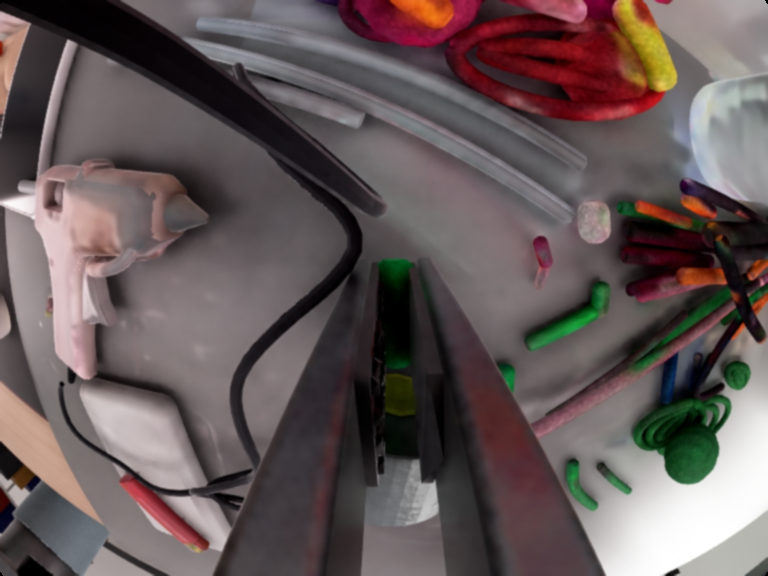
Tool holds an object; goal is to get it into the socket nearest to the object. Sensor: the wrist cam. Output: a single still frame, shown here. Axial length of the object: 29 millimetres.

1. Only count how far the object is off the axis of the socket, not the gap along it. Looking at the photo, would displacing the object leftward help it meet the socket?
No

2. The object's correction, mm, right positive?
1.8 mm

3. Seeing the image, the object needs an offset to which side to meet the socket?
The right

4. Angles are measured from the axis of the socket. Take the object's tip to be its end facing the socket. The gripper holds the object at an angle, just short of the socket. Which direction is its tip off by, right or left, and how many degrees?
Right, 10 degrees

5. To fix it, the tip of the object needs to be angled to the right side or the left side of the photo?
It needs to be angled to the left side.

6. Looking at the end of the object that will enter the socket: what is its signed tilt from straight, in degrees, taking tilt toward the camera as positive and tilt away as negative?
6°

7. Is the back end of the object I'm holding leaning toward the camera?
No.

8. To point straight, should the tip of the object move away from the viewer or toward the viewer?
away

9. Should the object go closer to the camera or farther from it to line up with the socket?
Closer

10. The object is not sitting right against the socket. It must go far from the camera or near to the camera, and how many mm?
Near to the camera, by 2.2 mm.
